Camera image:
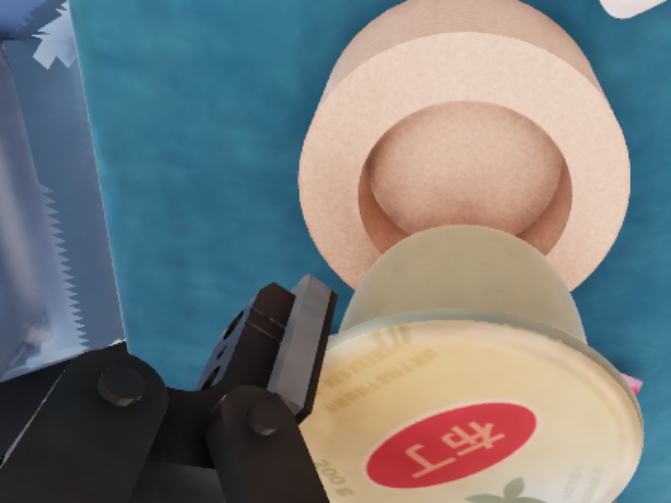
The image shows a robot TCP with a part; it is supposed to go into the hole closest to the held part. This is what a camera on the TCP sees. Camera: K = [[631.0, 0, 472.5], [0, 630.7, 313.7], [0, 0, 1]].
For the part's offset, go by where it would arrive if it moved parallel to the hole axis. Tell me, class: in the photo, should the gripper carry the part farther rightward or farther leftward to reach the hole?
It should carry it farther rightward.
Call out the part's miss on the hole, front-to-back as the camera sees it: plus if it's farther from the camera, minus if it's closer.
+12 mm
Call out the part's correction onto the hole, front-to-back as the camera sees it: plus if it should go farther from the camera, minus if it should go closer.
-12 mm
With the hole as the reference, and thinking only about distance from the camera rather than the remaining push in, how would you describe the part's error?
Further from the camera than the target
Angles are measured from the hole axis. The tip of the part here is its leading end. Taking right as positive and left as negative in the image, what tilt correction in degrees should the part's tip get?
-3°
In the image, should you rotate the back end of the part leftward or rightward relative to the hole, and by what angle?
Rightward, 3°
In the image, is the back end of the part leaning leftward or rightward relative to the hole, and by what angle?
Leftward, 3°
